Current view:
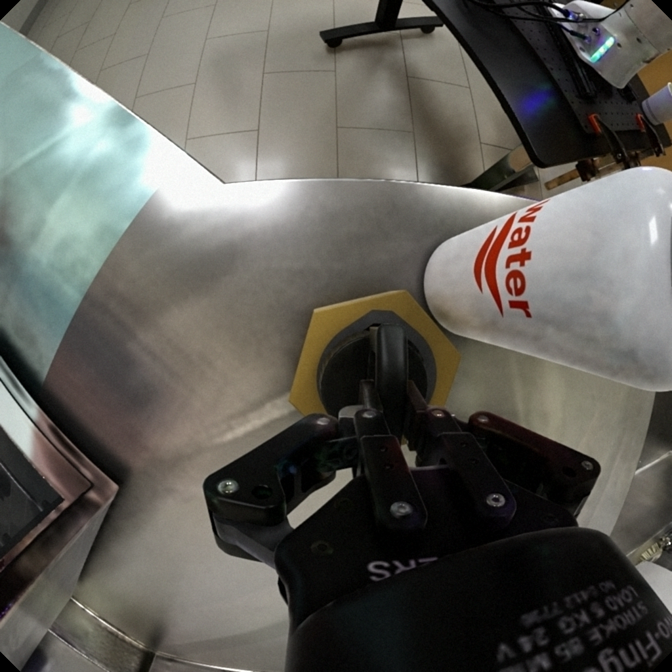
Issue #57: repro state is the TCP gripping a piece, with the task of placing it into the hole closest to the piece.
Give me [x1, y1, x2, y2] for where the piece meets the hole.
[240, 260, 460, 480]
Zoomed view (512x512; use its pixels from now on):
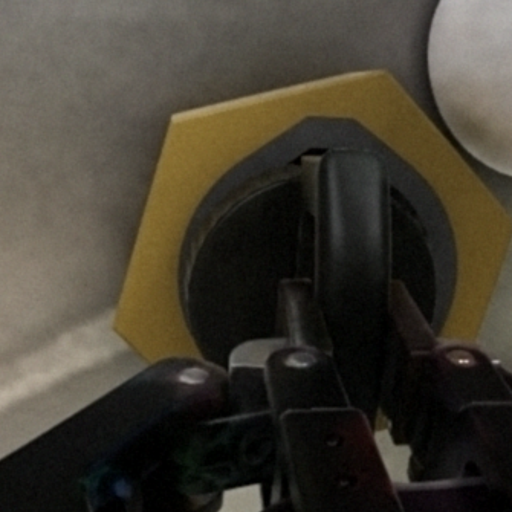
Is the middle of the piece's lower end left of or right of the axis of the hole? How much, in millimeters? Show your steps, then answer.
Leading end at (303, 280), hole at (322, 278)
Gap along the axis ≈ 6.3 mm
Pushed straight in, it lands at (300, 275)
Its miss has a component of 22.2 px left
Scale that way ≈ 3.27 px/mm
Offset = 22.2 / 3.27 = 6.8 mm
Final answer: 6.8 mm left
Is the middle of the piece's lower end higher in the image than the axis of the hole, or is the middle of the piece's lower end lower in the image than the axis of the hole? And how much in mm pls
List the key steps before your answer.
Leading end at (303, 280), hole at (322, 278)
Gap along the axis ≈ 6.3 mm
Pushed straight in, it lands at (300, 275)
Its miss has a component of 3.2 px up in the image
Scale that way ≈ 3.22 px/mm
Offset = 3.2 / 3.22 = 1.0 mm
Final answer: 1.0 mm higher
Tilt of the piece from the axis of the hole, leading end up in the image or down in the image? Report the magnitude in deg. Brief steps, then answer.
Leading end at (303, 280)
50 mm back along its center line: (337, 338)
If it were straight, that would be at (339, 336)
The difference has a component of 2.0 px down in the image
At about 4.14 px/mm, that's 2.0 / 4.14 = 0.5 mm
Its back end leans asin(0.5 / 50) = 1° that way, so its leading end points up in the image
Final answer: 1 degree up
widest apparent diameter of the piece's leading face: 234 px
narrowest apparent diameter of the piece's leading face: 222 px
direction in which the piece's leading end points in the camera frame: [-0.05, -0.13, 0.99]
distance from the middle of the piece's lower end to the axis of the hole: 6.9 mm
